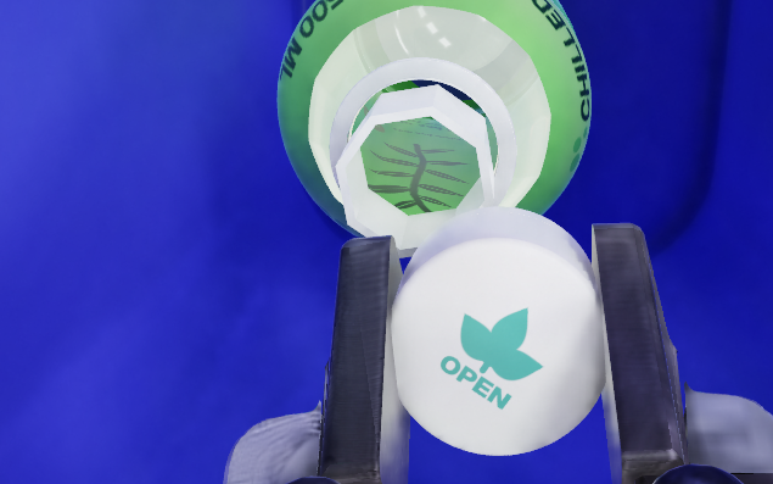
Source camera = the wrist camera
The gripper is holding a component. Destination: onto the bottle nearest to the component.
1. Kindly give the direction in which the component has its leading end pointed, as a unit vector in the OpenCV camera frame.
[0.08, -0.18, 0.98]

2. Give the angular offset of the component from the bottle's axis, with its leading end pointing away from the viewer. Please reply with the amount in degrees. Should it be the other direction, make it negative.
7

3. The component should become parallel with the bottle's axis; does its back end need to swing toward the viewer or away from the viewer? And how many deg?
7° away

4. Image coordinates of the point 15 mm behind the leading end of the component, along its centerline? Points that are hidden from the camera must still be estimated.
(497, 335)

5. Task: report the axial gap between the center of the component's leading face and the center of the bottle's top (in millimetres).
8.7

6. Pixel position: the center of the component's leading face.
(499, 304)

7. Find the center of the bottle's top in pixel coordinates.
(414, 184)

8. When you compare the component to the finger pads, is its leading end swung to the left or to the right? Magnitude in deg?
0°

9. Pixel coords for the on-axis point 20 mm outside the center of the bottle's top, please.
(404, 227)

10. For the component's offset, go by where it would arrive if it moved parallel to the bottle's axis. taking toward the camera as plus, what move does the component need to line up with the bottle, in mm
+14.9 mm

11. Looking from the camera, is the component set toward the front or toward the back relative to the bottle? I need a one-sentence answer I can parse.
It is set toward the back.

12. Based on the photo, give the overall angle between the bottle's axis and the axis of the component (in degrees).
8
